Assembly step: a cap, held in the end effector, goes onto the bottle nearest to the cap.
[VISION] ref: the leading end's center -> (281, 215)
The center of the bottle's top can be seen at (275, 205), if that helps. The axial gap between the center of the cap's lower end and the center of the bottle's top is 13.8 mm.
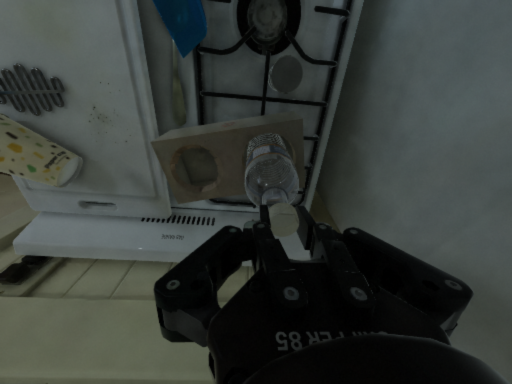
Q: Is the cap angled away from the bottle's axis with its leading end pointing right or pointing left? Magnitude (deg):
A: 1.3 degrees left
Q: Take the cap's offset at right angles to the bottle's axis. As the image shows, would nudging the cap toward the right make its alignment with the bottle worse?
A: Yes
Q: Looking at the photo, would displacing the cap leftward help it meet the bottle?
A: Yes
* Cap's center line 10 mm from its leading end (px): (283, 222)
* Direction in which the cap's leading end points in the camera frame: [-0.02, -0.46, 0.89]
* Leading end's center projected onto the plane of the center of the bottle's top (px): (279, 207)
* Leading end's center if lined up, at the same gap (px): (276, 213)
